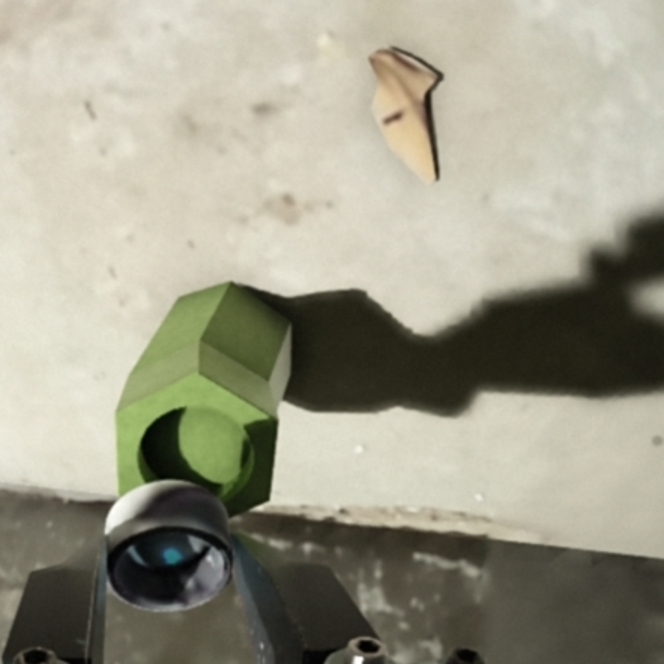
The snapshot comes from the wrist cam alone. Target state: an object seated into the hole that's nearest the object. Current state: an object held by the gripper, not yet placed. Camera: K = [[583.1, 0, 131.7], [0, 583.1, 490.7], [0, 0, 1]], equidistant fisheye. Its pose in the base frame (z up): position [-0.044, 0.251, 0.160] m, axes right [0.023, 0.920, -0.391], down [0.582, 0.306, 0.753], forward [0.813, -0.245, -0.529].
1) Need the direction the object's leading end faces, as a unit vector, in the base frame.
[0.21, -0.40, -0.89]
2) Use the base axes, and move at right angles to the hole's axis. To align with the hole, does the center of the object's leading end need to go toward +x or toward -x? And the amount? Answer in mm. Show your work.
Move to the right ≈ 5.8 mm, along [0.00, 0.96, -0.29]
Move away from the viewer ≈ -9.1 mm, along [0.92, 0.11, 0.38]
x: 5.8 × 0.0 + -9.1 × 0.92 = -8.4 mm
Final answer: -x, 8.4 mm
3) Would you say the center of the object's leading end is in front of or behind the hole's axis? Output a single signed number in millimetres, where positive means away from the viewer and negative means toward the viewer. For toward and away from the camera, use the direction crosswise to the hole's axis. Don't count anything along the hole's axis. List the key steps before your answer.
Leading end at (167, 524), hole at (195, 459)
Gap along the axis ≈ 17.6 mm
Pushed straight in, it lands at (171, 487)
Its miss has a component of 30.0 px away from the viewer
Scale that way ≈ 3.29 px/mm
Offset = 30.0 / 3.29 = 9.1 mm
Final answer: +9.1
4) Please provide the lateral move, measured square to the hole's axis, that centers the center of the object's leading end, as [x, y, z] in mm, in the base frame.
[-8.4, 4.6, -5.1]
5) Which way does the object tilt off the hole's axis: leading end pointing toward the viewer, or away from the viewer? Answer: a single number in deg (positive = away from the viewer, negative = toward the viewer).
-11
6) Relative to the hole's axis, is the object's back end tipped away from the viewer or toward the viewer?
away
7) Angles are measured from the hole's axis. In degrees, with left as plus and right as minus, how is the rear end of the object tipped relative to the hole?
-7°
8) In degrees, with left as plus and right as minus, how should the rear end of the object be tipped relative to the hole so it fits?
+7°
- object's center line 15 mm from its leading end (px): (170, 571)
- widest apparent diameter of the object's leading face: 122 px
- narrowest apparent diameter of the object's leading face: 85 px
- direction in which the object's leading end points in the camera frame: [-0.01, -0.67, 0.74]
